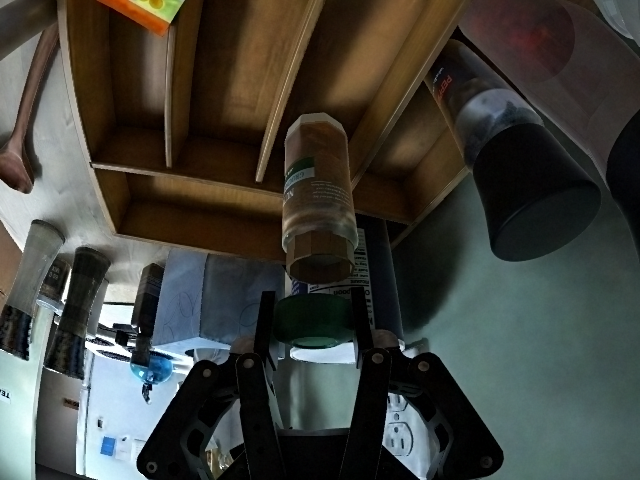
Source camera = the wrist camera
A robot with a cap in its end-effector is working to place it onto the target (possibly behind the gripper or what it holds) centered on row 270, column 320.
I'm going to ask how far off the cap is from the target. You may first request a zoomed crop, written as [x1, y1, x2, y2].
[240, 220, 390, 370]
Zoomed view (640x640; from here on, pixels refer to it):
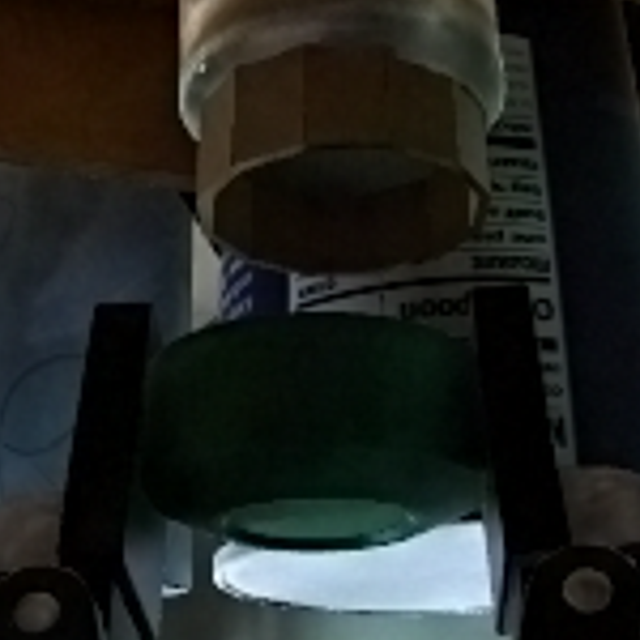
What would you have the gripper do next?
Shift the cap 3.8 mm to the right and 10.2 mm nearer to the camera. Then slide it straight on.
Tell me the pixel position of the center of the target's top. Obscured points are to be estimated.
[343, 216]
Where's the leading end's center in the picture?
[315, 378]
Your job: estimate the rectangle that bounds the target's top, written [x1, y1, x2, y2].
[197, 142, 489, 277]
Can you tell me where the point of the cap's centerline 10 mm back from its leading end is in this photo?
[317, 457]
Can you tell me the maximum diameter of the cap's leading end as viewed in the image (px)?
340 px
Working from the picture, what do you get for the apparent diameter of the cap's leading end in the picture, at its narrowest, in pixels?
122 px
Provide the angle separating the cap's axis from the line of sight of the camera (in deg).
69°
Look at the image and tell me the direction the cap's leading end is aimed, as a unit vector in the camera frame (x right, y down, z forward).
[-0.02, -0.82, 0.57]
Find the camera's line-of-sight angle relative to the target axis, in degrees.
63°
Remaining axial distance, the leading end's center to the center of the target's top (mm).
16.7 mm
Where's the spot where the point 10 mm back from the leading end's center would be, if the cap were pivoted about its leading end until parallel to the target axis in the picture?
[317, 458]
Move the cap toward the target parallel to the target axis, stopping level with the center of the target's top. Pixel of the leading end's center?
[313, 254]
